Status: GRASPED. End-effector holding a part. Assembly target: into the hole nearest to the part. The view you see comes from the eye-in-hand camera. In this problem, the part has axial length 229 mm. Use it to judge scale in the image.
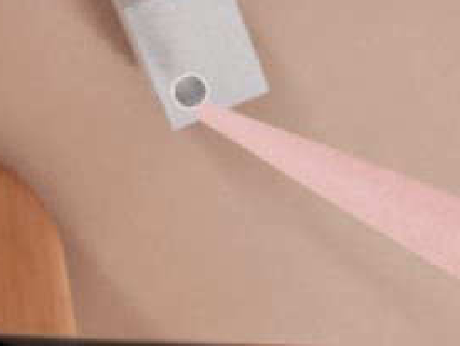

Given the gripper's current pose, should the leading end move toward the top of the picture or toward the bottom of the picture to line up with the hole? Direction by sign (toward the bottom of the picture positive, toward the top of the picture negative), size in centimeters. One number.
0.02

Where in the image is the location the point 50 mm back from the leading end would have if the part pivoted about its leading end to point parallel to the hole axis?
[248, 182]

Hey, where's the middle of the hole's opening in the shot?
[190, 91]

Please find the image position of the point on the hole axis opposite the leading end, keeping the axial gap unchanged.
[202, 111]

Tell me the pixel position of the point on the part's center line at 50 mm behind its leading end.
[262, 139]

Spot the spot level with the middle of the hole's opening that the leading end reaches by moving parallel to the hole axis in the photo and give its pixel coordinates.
[190, 90]

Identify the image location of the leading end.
[202, 110]

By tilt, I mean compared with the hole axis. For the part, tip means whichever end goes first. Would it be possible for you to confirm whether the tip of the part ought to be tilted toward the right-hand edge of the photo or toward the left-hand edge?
It ought to be tilted toward the right-hand edge.

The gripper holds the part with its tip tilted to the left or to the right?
The tip is tilted to the left.

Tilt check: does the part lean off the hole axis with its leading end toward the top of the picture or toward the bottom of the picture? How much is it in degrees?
down, 8.6 deg

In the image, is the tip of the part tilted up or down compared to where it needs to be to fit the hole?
down

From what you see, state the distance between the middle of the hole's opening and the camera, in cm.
27.9 cm

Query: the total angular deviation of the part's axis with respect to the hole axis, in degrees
9.2 deg
